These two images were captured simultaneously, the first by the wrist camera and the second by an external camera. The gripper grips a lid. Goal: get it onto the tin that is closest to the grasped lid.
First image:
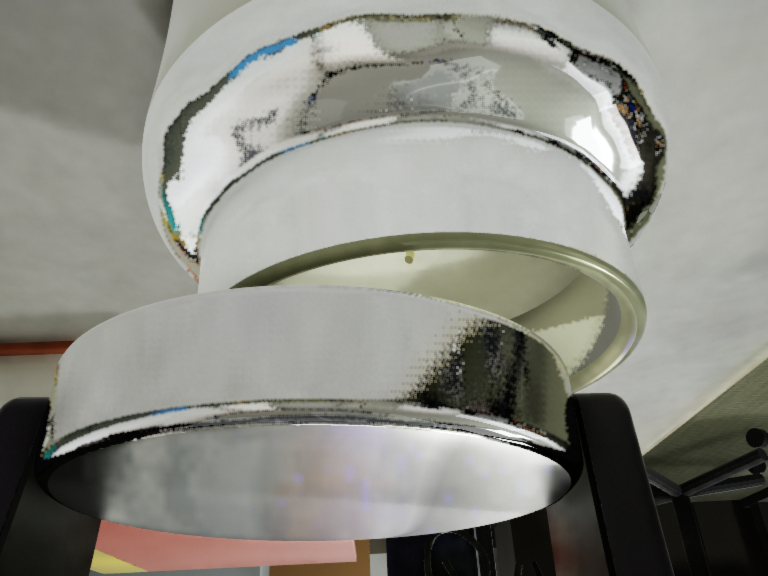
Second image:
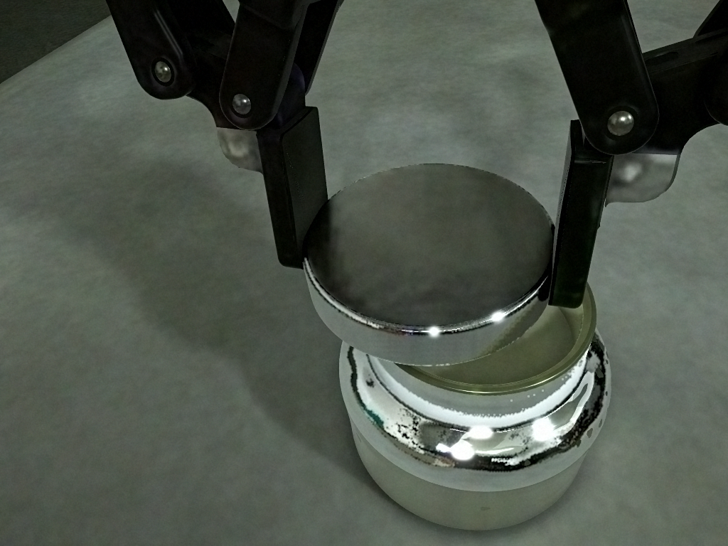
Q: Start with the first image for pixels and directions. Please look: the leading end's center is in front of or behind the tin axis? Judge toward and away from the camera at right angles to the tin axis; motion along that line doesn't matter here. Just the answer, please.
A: in front

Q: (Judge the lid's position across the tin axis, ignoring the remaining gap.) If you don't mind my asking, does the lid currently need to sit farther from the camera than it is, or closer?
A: farther

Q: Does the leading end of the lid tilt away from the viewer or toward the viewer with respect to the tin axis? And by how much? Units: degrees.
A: 0°

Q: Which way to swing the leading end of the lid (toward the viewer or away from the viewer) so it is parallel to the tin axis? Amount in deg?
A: 0°

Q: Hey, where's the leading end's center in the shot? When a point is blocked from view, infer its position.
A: (320, 404)

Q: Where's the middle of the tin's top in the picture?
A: (418, 363)

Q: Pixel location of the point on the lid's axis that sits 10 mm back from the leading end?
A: (318, 481)

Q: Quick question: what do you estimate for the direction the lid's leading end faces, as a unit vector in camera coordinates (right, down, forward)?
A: [-0.02, -0.87, 0.49]

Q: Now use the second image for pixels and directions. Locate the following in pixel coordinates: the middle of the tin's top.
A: (476, 294)

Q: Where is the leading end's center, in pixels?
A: (427, 268)

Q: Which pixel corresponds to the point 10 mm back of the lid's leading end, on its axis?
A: (426, 240)

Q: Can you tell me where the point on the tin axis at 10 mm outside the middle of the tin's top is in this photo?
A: (478, 267)

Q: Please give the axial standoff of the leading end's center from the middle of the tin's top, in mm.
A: 5.8 mm

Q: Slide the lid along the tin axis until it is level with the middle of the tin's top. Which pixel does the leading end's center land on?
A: (427, 283)

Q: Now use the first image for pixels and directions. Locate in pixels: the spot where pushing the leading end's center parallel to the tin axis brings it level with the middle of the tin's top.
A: (320, 363)
